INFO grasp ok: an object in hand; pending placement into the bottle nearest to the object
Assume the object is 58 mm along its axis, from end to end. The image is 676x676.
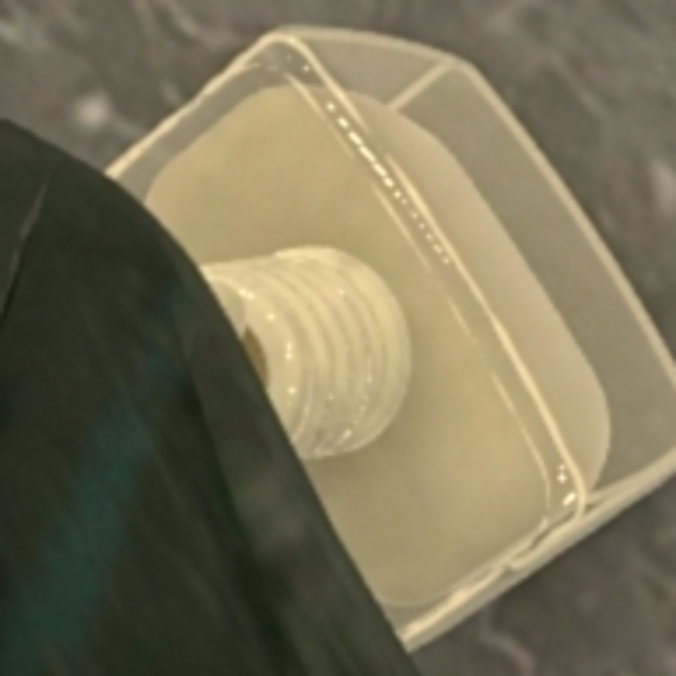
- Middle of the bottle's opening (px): (213, 372)
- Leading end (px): (231, 313)
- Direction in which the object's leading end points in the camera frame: [0.36, -0.21, 0.91]
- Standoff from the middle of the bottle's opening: 4 mm
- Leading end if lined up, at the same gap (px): (184, 376)
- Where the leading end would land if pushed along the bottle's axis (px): (259, 310)
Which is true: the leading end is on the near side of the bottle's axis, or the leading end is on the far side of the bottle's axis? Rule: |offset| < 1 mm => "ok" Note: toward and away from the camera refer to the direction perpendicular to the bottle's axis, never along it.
Near side
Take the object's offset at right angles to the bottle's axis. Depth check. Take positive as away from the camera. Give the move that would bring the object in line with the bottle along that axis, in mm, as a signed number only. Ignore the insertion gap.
+3
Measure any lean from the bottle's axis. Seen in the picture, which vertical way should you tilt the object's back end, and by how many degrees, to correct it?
Up, 9°
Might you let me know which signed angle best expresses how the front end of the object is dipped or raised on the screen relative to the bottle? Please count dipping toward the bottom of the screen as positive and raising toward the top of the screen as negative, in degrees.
-9°
